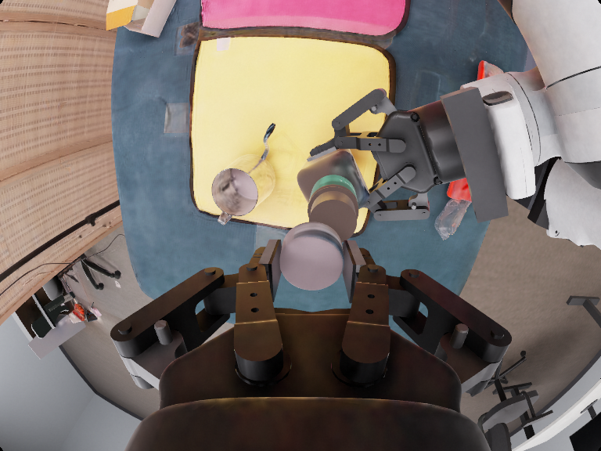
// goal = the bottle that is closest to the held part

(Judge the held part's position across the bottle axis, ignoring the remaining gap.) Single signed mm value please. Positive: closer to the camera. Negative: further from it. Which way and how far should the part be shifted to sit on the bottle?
17.1
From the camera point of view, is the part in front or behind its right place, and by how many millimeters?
Behind, 17.1 mm
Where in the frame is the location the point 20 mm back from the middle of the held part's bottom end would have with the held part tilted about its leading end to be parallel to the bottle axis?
(308, 266)
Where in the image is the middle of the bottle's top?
(332, 222)
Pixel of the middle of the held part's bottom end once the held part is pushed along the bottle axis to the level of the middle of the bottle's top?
(313, 243)
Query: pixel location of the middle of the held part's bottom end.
(312, 249)
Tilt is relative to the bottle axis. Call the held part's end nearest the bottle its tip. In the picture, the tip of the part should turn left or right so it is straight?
right
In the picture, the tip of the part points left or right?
left
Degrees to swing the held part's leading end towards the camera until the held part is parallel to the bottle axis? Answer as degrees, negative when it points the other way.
+2
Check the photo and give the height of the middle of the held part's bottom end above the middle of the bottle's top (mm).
7.8 mm
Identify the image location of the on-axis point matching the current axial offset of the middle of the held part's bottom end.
(332, 227)
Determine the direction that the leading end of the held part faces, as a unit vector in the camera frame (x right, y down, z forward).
[0.05, -0.40, 0.91]
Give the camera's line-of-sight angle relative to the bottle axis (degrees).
24°
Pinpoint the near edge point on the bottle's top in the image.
(336, 199)
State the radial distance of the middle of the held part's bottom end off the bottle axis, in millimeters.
20.5 mm
